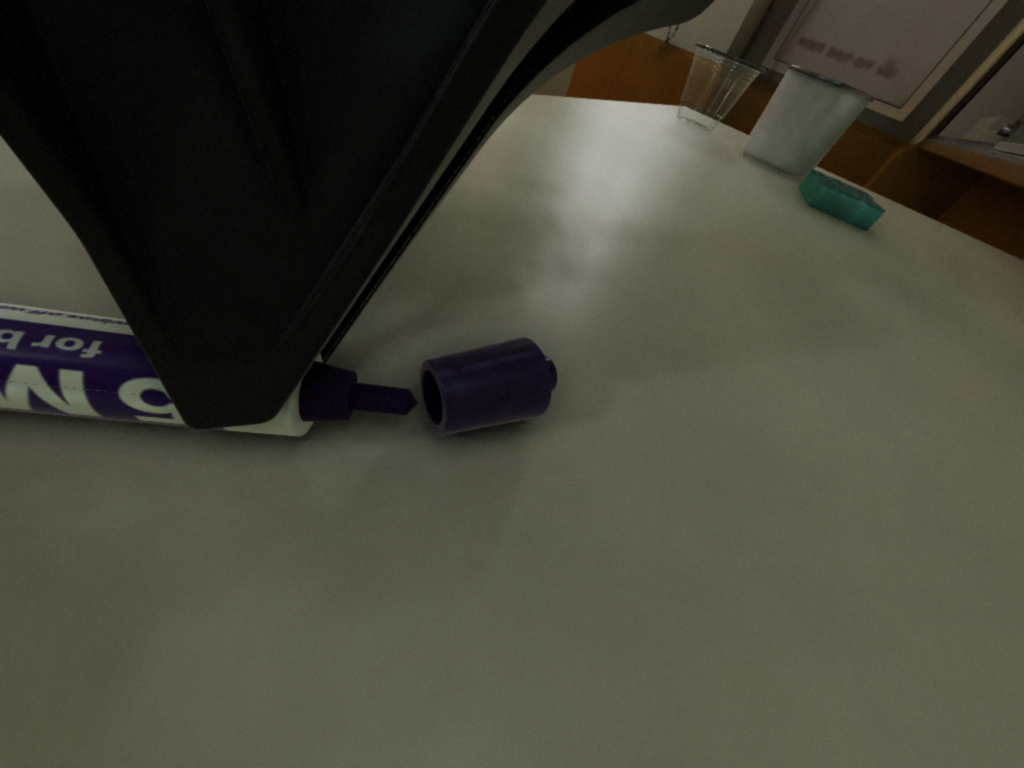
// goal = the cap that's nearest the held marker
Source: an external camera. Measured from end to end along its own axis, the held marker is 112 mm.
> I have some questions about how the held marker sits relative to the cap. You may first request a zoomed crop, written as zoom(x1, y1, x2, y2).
zoom(240, 260, 490, 510)
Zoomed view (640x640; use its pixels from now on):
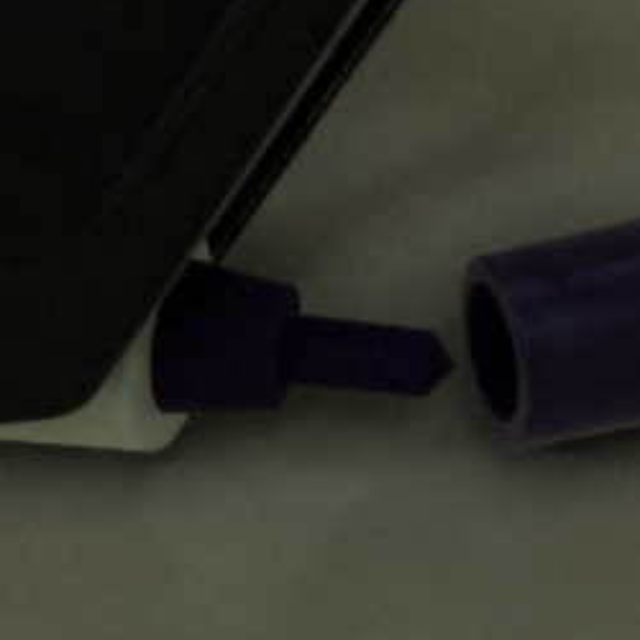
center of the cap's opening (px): (491, 352)
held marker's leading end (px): (456, 366)
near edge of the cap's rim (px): (513, 347)
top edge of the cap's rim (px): (476, 281)
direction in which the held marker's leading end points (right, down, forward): [0.97, 0.13, 0.19]
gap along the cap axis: 3.5 mm
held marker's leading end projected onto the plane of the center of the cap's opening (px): (502, 357)
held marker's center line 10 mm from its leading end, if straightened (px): (315, 397)
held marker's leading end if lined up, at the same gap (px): (446, 361)
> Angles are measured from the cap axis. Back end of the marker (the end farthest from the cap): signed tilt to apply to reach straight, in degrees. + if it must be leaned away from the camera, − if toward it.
-17°
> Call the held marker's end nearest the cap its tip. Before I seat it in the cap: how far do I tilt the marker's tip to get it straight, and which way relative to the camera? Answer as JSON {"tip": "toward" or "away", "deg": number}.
{"tip": "away", "deg": 17}
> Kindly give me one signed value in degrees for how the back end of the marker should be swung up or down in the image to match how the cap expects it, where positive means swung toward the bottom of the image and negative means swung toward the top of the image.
+19°
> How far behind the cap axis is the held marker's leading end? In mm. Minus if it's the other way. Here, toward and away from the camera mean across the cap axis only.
-2.5
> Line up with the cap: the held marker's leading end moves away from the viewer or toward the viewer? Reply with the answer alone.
away
